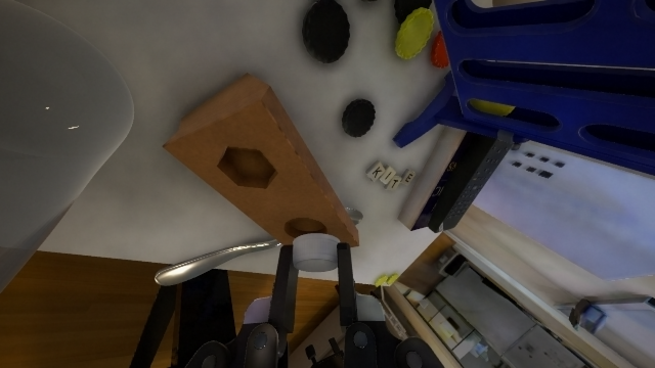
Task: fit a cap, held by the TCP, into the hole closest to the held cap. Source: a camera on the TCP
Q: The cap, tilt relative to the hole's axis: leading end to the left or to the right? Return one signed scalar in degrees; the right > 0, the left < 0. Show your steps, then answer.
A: Leading end at (316, 243)
10 mm back along its center line: (316, 260)
If it were straight, that would be at (315, 259)
The difference has a component of 1.1 px to the right
At about 1.78 px/mm, that's 1.1 / 1.78 = 0.6 mm
Its back end leans asin(0.6 / 10) = 3° that way, so its leading end points to the left
So: -3
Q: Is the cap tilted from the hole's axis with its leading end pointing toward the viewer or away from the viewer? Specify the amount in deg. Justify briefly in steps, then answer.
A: If it were straight, the cap would be seen about 63° from end-on
It's seen about 68° from end-on
Its back end leans 68 - 63 = 5° away from the viewer, so its leading end points toward the viewer
So: toward, 5 deg
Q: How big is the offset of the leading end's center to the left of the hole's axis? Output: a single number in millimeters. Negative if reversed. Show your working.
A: Leading end at (316, 243), hole at (305, 230)
Gap along the axis ≈ 15.6 mm
Pushed straight in, it lands at (318, 221)
Its miss has a component of 12.0 px to the right
Scale that way ≈ 1.49 px/mm
Offset = 12.0 / 1.49 = 8.1 mm
So: -8.1
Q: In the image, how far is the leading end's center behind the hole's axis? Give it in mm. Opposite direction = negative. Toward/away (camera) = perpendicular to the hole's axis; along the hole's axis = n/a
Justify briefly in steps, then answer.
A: Leading end at (316, 243), hole at (305, 230)
Gap along the axis ≈ 15.6 mm
Pushed straight in, it lands at (318, 221)
Its miss has a component of 10.3 px toward the viewer
Scale that way ≈ 0.79 px/mm
Offset = 10.3 / 0.79 = 13.0 mm
So: -13.0
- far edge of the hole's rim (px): (304, 240)
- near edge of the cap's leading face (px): (318, 233)
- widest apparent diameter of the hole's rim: 43 px
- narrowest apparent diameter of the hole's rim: 22 px
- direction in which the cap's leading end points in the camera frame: [-0.01, -0.78, 0.63]
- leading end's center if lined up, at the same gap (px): (302, 251)
